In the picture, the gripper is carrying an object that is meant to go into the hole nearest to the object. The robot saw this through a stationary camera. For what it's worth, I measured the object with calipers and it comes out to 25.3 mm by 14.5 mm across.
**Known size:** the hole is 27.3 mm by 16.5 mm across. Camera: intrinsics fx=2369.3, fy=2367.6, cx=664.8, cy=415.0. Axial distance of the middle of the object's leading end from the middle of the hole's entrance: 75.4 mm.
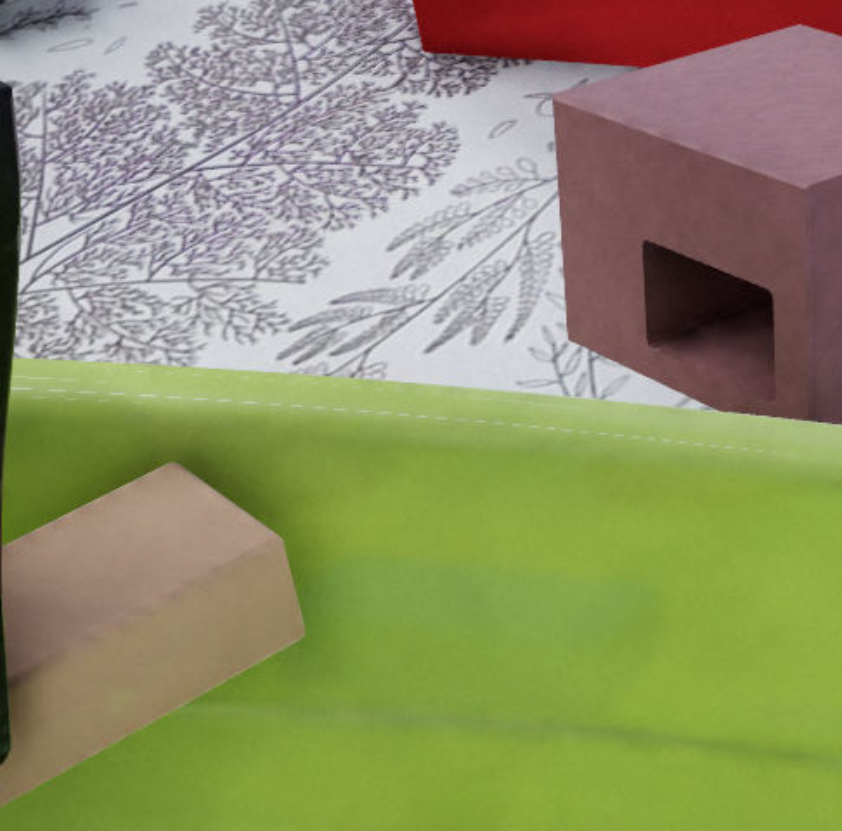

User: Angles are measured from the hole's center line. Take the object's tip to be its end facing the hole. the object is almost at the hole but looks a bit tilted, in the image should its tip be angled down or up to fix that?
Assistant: its tip should be angled down.

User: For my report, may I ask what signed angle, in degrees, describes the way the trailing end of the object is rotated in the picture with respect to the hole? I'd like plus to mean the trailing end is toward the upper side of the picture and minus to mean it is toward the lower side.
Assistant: -7°

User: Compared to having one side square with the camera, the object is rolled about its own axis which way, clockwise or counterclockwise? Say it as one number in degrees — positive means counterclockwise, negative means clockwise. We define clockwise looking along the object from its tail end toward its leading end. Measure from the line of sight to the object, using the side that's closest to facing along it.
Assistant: -35

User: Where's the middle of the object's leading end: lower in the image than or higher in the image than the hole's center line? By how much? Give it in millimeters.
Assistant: 6 mm lower

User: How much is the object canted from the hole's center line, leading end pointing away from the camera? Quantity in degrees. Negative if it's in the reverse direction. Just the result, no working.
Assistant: -4

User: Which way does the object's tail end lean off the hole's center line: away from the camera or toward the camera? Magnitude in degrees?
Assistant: 4 degrees away

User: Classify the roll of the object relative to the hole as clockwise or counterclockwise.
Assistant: Clockwise

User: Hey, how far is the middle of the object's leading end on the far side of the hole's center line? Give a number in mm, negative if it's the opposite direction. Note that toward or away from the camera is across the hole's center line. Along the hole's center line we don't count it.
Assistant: 0
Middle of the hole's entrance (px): [707, 320]
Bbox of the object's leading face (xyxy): [174, 456, 311, 637]
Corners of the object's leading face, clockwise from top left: [174, 456], [285, 535], [311, 637], [201, 554]
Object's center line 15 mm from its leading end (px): [131, 603]
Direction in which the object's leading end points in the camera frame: [0.76, -0.42, 0.50]
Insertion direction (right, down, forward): [0.77, -0.30, 0.56]
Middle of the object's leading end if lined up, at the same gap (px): [223, 497]
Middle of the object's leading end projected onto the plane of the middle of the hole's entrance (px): [723, 362]
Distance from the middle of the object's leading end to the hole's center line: 6 mm
